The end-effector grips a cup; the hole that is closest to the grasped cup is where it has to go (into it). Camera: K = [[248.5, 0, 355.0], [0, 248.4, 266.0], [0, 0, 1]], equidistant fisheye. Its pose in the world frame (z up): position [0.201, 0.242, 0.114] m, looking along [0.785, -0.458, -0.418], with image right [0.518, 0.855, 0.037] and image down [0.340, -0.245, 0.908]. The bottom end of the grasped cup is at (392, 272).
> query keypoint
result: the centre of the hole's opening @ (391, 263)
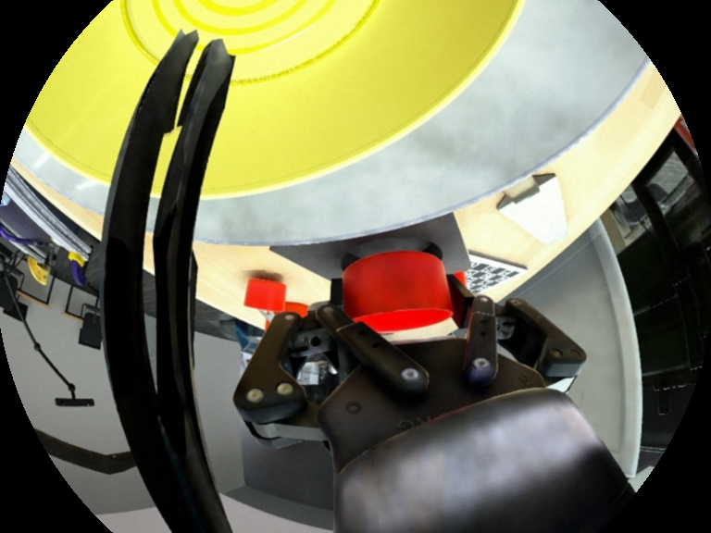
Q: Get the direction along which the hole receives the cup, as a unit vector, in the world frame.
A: [0.00, 0.00, -1.00]
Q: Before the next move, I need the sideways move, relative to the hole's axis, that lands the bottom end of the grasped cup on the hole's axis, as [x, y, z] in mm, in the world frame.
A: [9.1, -3.4, 0.0]
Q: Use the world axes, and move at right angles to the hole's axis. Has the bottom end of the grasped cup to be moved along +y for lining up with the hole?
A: No
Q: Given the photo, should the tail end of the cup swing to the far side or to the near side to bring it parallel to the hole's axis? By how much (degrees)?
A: 0.7° to the near side
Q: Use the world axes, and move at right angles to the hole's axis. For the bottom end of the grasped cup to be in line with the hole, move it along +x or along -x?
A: +x
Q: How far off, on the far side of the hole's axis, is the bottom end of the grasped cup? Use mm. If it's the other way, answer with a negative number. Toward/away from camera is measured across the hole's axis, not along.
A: -9.7
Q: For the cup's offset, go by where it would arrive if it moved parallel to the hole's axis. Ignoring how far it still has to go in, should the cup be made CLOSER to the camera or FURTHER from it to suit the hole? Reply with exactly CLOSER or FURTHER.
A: FURTHER
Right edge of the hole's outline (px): (442, 258)
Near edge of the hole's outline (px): (389, 237)
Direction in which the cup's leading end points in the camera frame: [-0.05, -0.91, 0.41]
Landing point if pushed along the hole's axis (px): (391, 258)
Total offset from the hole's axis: 9.7 mm
